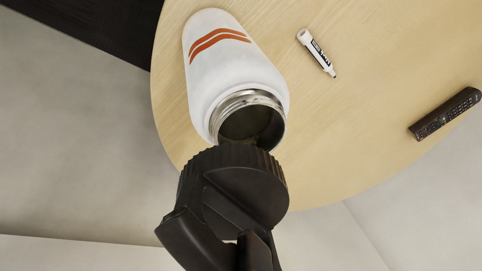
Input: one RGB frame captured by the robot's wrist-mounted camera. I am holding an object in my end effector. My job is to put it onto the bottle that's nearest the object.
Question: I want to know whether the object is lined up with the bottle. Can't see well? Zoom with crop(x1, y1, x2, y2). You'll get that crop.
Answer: crop(100, 61, 310, 271)
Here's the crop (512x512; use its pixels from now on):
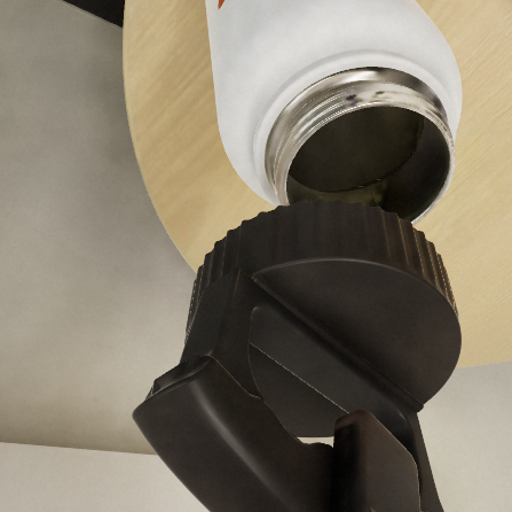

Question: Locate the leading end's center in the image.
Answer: (321, 299)

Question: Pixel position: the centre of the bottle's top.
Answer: (370, 180)

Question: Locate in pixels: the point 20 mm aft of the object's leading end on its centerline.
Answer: (325, 359)

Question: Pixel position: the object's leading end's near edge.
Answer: (285, 201)

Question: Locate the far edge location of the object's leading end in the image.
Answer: (350, 374)

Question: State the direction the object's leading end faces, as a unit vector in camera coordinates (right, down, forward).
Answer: [-0.07, -0.57, 0.82]

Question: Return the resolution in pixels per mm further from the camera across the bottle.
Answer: 2.4

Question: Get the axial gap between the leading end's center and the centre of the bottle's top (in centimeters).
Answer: 3.63

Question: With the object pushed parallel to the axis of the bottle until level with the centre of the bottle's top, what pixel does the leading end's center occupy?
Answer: (300, 211)

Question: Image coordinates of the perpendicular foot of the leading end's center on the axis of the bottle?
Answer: (404, 262)

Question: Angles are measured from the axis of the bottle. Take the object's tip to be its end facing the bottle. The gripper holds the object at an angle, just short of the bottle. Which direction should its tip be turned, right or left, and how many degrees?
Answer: Left, 8 degrees

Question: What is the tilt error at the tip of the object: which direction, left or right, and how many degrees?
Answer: Right, 8°

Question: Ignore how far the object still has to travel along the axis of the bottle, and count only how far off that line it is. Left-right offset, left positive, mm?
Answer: 24.5 mm

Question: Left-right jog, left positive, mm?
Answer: -24.5 mm

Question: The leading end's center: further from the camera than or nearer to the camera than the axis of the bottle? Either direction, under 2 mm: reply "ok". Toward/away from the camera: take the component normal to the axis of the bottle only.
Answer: Further

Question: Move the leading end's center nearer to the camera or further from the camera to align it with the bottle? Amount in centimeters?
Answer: 0.34 cm nearer

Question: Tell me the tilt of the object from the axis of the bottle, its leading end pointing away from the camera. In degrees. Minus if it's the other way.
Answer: 6

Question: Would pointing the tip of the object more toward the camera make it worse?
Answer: No
